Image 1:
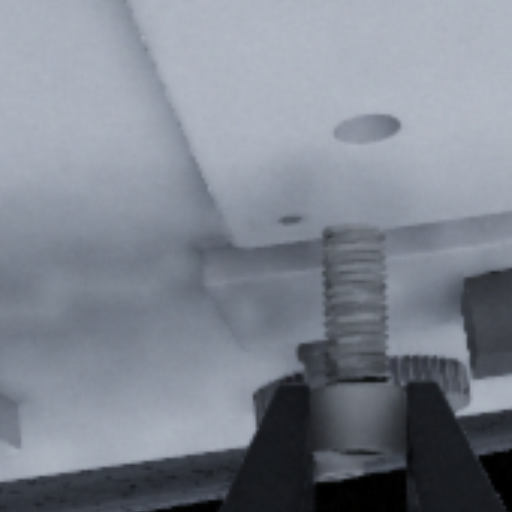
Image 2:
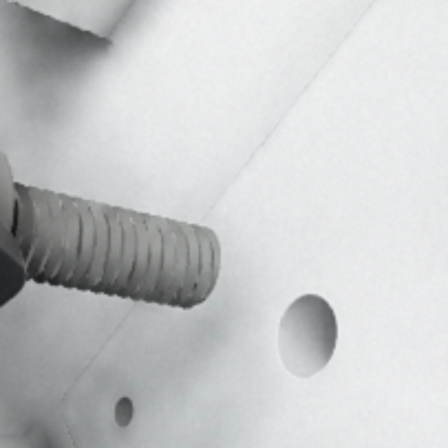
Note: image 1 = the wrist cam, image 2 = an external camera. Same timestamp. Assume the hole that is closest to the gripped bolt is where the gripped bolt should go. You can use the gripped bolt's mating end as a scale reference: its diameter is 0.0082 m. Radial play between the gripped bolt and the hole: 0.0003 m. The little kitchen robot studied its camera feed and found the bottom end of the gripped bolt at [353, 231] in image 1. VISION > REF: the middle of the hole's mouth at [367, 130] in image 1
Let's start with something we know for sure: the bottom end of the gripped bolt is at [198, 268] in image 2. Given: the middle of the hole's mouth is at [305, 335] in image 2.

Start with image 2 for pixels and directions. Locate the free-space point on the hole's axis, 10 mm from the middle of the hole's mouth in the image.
[233, 324]

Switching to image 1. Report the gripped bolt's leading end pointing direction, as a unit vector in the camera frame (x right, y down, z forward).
[-0.03, -0.99, 0.13]

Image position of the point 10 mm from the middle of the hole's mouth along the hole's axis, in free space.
[377, 200]

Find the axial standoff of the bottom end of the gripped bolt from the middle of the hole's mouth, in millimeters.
14.9

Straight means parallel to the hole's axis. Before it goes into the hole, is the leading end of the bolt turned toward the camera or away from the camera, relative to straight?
toward

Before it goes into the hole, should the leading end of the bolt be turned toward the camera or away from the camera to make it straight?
away

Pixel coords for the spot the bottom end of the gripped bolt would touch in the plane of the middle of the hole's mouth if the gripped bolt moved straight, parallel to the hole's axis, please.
[338, 124]

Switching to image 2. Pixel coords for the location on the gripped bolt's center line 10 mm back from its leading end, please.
[100, 248]

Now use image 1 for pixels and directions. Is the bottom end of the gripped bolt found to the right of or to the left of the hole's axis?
left

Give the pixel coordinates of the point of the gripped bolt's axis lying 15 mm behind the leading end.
[356, 348]

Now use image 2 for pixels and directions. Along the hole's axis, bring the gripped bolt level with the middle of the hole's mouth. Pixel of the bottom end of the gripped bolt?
[308, 291]

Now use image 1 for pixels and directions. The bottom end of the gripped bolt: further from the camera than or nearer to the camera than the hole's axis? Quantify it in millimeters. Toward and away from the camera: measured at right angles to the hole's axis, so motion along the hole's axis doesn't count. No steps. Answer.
3.2 mm nearer

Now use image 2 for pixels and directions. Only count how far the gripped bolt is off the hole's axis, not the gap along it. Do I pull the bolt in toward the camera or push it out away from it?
Pull it in toward the camera, 0.8 mm.
